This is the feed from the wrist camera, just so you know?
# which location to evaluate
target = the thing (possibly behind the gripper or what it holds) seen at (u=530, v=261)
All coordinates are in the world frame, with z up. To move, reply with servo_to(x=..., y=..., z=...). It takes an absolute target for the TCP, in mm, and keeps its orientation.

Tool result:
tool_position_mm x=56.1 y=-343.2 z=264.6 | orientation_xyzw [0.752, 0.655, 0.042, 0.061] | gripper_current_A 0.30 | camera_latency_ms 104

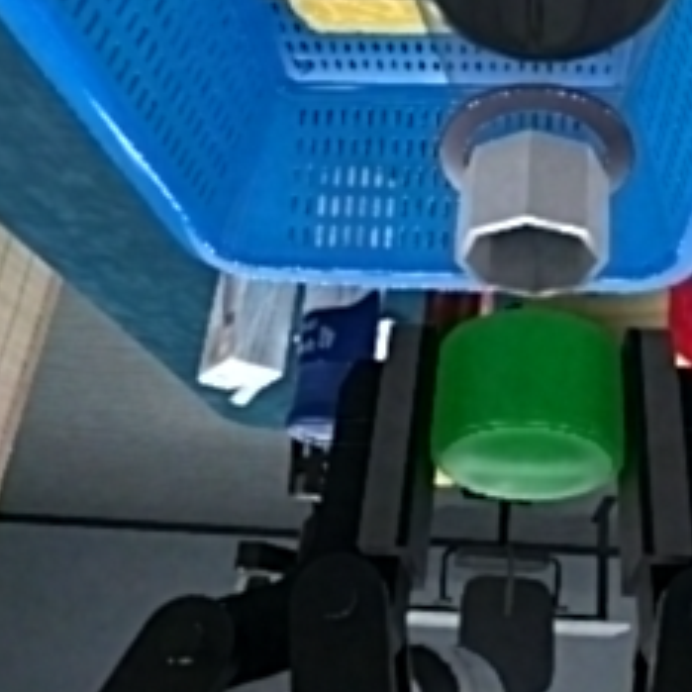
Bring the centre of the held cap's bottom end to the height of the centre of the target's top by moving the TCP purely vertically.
servo_to(x=56.1, y=-343.2, z=249.6)

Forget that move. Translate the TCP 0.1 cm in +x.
servo_to(x=57.1, y=-343.2, z=264.6)
